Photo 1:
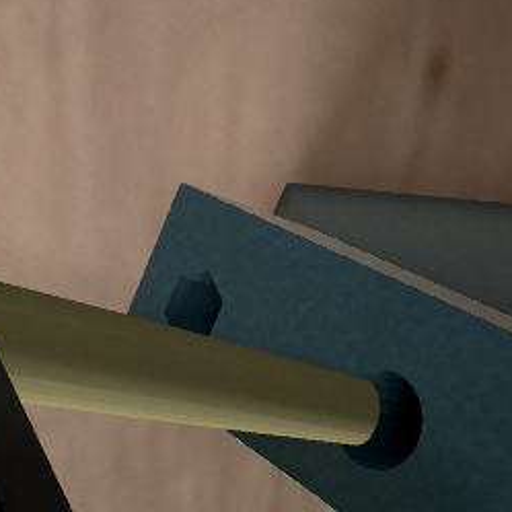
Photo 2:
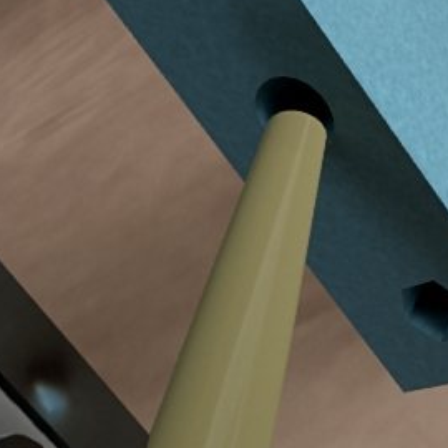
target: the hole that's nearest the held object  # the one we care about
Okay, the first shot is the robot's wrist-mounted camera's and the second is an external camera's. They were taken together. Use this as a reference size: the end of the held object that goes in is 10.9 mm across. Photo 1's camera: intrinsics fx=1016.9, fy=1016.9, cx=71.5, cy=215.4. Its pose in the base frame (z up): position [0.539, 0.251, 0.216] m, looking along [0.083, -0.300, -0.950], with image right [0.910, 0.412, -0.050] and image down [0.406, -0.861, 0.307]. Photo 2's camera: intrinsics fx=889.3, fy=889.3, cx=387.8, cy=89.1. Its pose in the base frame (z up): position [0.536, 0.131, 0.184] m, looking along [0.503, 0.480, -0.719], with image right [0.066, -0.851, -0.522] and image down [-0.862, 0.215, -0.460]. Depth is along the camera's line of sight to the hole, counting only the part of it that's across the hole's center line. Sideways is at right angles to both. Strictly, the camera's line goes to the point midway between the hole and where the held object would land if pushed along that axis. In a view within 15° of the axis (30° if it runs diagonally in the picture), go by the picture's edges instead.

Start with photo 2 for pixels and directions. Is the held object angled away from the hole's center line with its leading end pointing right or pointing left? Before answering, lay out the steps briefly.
Leading end at (296, 131)
30 mm back along its center line: (247, 312)
If it were straight, that would be at (176, 266)
The difference has a component of 83.8 px right
At about 8.45 px/mm, that's 83.8 / 8.45 = 9.9 mm
Its tail end leans asin(9.9 / 30) = 19° that way, so its leading end points left
=> left
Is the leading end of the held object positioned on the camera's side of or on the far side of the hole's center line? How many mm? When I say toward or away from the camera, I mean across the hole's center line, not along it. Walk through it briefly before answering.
Photo 2: leading end at (296, 131), hole at (294, 115)
Photo 1: leading end at (358, 411), hole at (377, 419)
Let g be the gap along the axis, d the offset away from photo 2's camera, and s the offset to the right in photo 2
s ≈ 1.9 mm
In photo 2 it looks 1.4 mm out along the axis: 0.69 g + 0.72 d - 0.01 s = 1.4
In photo 1 it looks -0.5 mm across the axis (down is positive): -1.0 d - 0.03 s = -0.5
Solving: g = 1.6 mm, d = 0.4 mm
=> far side, 0.4 mm
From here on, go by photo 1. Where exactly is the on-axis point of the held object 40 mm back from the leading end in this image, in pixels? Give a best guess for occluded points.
(72, 355)
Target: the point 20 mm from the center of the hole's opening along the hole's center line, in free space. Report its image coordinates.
(277, 400)
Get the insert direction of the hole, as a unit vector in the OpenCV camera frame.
[0.76, 0.23, 0.60]
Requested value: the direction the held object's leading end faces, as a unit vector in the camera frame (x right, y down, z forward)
[0.92, 0.22, 0.31]
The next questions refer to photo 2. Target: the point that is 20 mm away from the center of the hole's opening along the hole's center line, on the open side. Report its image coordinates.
(219, 196)
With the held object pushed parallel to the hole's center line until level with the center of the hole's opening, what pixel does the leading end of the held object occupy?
(302, 126)
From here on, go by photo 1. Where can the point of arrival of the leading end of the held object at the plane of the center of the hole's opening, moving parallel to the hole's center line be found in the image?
(365, 412)
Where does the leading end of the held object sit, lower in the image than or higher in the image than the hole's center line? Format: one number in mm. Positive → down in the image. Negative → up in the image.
-0.5
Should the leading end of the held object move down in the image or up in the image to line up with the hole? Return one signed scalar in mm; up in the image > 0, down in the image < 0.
-0.5
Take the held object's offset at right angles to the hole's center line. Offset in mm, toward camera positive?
-1.9 mm
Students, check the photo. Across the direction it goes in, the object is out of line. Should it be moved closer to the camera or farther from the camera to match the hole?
Closer
